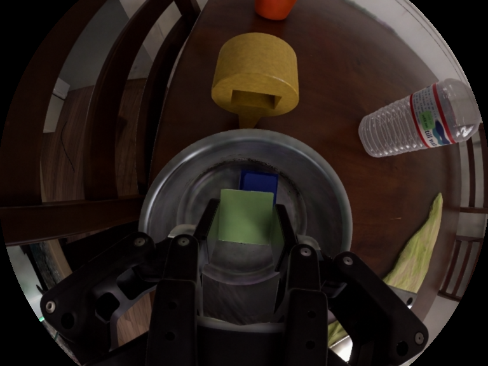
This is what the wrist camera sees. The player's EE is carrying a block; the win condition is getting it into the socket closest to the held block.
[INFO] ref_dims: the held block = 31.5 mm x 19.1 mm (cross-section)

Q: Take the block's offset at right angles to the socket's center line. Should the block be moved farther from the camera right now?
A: No
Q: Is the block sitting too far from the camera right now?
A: Yes
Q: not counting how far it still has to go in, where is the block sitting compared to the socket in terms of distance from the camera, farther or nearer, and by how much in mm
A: farther, 4.9 mm
